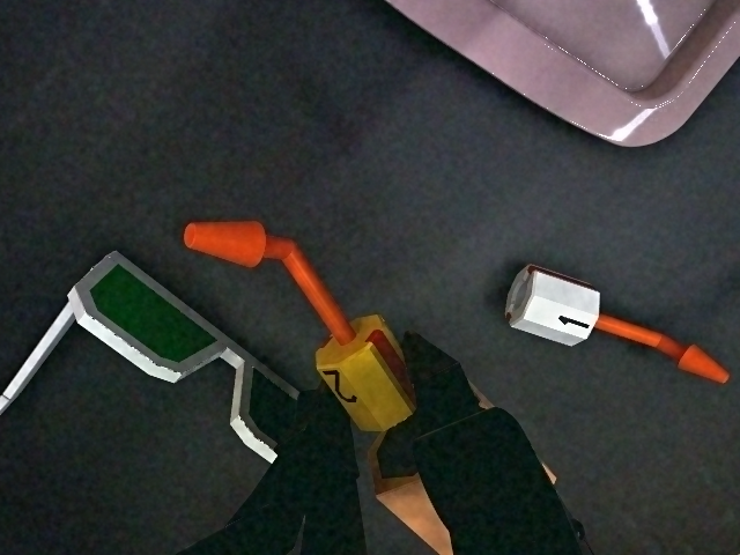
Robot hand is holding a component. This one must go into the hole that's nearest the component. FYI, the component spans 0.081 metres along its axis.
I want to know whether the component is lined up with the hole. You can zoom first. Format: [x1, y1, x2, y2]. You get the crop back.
[170, 145, 580, 555]
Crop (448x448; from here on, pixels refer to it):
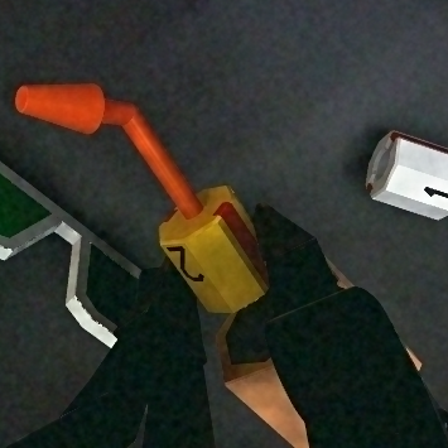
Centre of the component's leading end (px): [242, 283]
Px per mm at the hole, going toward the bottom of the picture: 3.4
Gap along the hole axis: 13.9 mm
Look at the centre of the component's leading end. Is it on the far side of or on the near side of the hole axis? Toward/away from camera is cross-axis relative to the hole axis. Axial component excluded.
Near side
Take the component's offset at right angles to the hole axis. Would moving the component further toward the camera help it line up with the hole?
No
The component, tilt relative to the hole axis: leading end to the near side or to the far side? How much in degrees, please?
Far side, 7 degrees
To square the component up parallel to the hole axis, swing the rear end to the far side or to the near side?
Far side
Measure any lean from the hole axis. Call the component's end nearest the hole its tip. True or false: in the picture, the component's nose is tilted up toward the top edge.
False
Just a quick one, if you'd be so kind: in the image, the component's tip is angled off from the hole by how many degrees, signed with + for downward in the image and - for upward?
+10°
